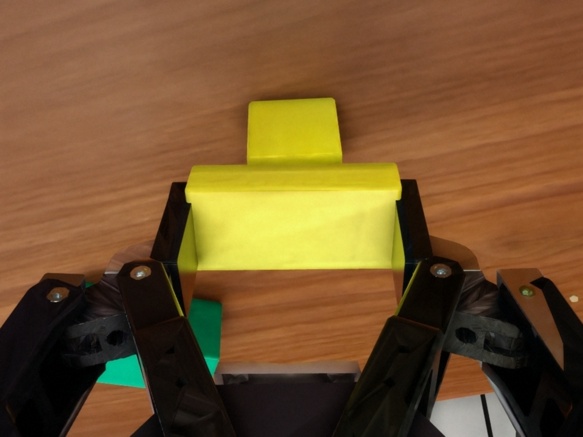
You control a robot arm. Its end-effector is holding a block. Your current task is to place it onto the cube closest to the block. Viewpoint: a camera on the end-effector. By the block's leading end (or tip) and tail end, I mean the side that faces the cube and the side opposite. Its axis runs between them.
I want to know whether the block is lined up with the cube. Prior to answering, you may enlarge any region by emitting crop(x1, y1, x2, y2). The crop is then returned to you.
crop(170, 50, 480, 360)
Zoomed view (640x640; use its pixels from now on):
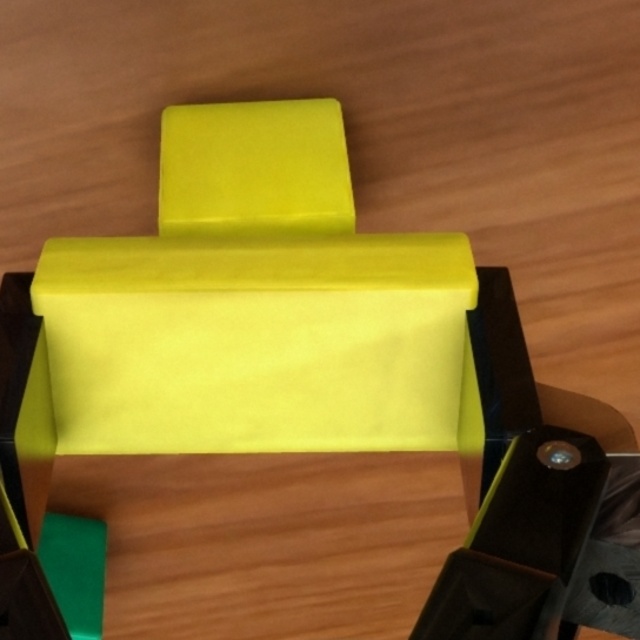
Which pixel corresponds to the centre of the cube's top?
(257, 291)
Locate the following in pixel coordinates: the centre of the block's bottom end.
(257, 318)
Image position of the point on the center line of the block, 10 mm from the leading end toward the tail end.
(256, 354)
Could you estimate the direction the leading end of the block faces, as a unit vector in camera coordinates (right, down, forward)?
[0.02, -0.54, 0.84]
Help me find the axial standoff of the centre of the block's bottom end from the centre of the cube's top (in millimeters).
5.9
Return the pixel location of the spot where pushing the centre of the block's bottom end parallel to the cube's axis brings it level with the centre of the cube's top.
(256, 291)
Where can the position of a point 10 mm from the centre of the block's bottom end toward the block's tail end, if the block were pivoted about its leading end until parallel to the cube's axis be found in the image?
(260, 365)
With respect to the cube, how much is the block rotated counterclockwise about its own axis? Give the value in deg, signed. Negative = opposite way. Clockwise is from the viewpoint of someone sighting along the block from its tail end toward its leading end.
-1
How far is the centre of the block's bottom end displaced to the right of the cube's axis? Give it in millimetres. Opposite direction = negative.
-0.2
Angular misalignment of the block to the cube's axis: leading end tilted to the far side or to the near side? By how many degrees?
11° to the far side
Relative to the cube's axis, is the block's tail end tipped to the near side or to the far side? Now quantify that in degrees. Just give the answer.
11° to the near side
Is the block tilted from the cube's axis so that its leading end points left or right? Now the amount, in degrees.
3° right
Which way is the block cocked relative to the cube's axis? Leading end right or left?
right
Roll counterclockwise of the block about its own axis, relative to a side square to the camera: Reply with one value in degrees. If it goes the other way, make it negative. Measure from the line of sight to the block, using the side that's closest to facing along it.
3
